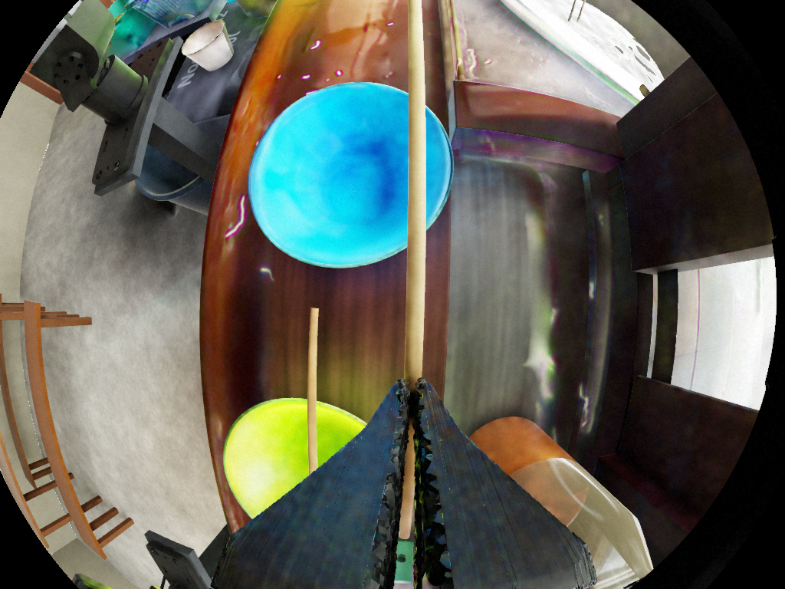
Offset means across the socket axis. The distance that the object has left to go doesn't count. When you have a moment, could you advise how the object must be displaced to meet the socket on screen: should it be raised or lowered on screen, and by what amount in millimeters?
Raised, 3 mm

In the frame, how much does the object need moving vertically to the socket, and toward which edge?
3 mm, toward the top edge

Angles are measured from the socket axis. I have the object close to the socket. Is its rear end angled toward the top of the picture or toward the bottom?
Top

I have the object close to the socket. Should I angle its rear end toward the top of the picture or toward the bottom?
Bottom

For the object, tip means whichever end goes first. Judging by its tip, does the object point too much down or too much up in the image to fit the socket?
down

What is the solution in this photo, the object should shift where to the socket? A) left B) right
B

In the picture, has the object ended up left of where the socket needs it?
Yes

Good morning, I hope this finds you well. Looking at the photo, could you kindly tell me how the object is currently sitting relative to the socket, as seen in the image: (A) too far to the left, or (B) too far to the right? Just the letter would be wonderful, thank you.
A
